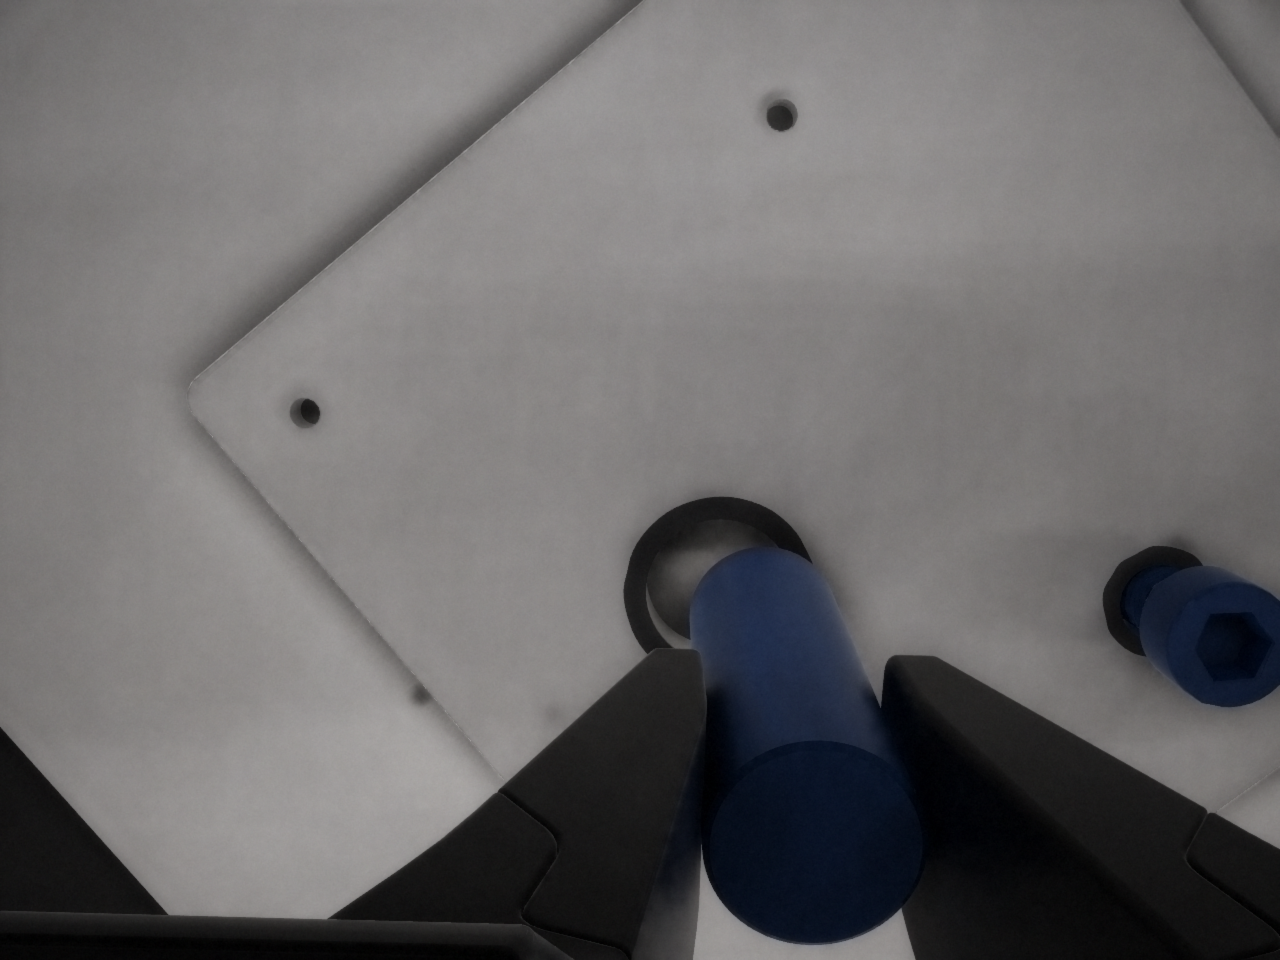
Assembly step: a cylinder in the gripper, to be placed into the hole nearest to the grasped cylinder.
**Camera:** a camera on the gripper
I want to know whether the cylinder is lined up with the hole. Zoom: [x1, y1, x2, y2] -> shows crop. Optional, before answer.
[480, 370, 1020, 910]
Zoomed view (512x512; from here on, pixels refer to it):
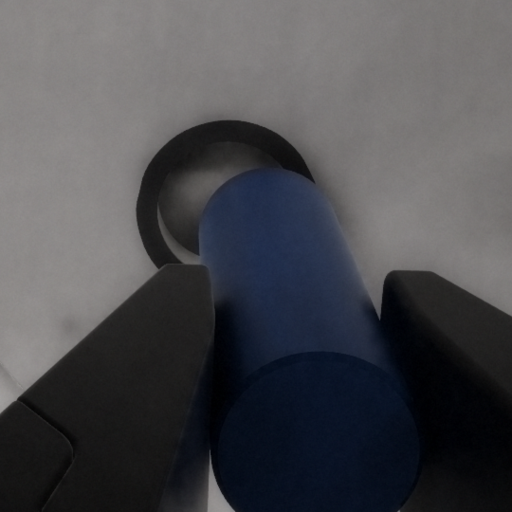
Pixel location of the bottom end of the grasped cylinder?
[267, 232]
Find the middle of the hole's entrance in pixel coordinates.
[227, 210]
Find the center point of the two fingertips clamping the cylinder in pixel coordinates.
[282, 323]
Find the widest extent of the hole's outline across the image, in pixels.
140 px
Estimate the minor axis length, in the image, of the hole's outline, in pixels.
136 px
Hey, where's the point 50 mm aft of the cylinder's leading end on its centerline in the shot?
[323, 450]
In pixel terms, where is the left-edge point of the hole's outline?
[156, 210]
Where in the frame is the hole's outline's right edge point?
[298, 211]
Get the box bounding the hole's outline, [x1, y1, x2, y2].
[157, 142, 297, 278]
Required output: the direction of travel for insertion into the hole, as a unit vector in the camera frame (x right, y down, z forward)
[0.02, -0.14, 0.99]
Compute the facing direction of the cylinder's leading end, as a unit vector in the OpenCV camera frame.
[0.01, -0.22, 0.98]
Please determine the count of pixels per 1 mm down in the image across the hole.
8.2
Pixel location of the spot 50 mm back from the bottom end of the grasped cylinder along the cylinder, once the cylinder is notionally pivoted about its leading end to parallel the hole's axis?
[320, 399]
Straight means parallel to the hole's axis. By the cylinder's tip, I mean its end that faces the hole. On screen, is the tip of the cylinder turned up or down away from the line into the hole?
up
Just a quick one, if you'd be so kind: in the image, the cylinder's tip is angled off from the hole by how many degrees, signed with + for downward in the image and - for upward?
-5°
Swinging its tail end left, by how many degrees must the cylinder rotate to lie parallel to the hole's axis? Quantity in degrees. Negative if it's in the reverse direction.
0
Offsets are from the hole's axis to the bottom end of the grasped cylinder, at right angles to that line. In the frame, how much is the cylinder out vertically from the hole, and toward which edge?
1.6 mm, toward the bottom edge
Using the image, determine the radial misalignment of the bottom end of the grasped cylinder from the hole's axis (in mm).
4.8 mm
